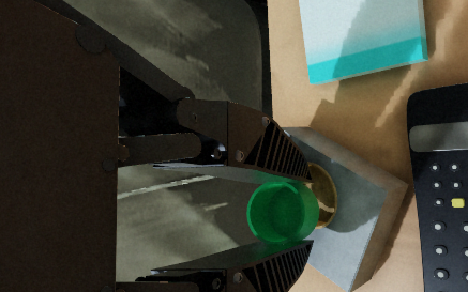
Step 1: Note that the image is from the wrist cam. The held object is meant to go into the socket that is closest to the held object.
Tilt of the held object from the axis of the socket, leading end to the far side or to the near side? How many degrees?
Far side, 17°
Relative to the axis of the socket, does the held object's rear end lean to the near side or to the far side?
Near side
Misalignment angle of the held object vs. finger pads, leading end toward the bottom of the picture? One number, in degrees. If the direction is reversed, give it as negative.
0
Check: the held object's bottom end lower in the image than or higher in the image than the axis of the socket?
Lower
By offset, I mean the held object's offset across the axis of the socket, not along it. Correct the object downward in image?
No
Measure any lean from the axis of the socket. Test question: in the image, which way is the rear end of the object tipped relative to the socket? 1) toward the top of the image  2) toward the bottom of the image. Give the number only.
1
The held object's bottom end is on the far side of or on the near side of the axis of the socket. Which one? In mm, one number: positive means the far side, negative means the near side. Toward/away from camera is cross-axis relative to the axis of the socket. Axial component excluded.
8
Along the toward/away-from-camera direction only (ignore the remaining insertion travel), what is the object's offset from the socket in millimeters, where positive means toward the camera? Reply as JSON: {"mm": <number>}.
{"mm": -8}
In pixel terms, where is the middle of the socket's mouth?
(310, 195)
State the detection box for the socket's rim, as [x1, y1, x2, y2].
[287, 164, 335, 226]
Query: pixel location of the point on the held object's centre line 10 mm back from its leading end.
(281, 212)
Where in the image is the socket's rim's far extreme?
(288, 201)
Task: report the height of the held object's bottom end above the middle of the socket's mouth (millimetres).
6 mm
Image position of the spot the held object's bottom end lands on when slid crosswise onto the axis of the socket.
(301, 197)
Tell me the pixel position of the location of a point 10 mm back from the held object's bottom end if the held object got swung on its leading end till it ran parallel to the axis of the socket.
(277, 216)
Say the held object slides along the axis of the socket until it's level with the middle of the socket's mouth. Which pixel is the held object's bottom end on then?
(301, 209)
